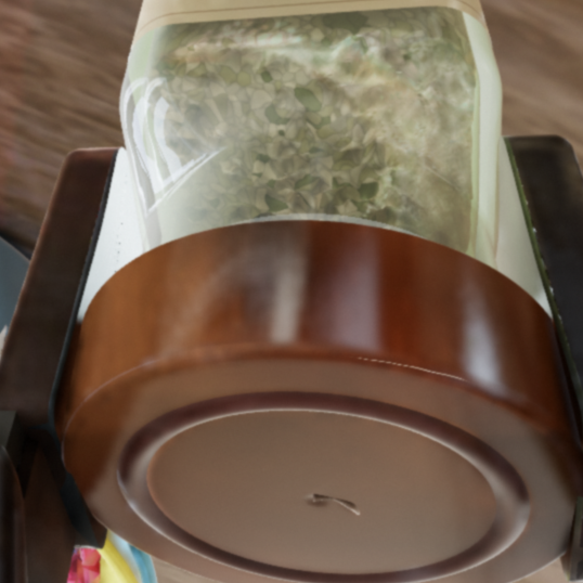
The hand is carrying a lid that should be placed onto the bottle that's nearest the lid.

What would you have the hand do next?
Swing the lid's tail end 5.2° toward the camera, pivoting on its leading end. Shift the lid 4 mm away from the camera. Then slide it straight on.
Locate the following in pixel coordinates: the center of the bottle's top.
[314, 349]
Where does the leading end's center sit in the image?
[314, 372]
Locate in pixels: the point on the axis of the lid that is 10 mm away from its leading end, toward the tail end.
[315, 476]
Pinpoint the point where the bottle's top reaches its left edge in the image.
[128, 341]
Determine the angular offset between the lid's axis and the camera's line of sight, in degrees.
58.5°
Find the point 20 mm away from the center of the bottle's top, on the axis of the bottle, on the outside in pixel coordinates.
[317, 542]
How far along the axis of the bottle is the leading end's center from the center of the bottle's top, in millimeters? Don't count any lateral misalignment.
6 mm
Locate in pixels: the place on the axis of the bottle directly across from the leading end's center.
[315, 400]
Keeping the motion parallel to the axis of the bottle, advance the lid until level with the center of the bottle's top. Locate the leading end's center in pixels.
[313, 321]
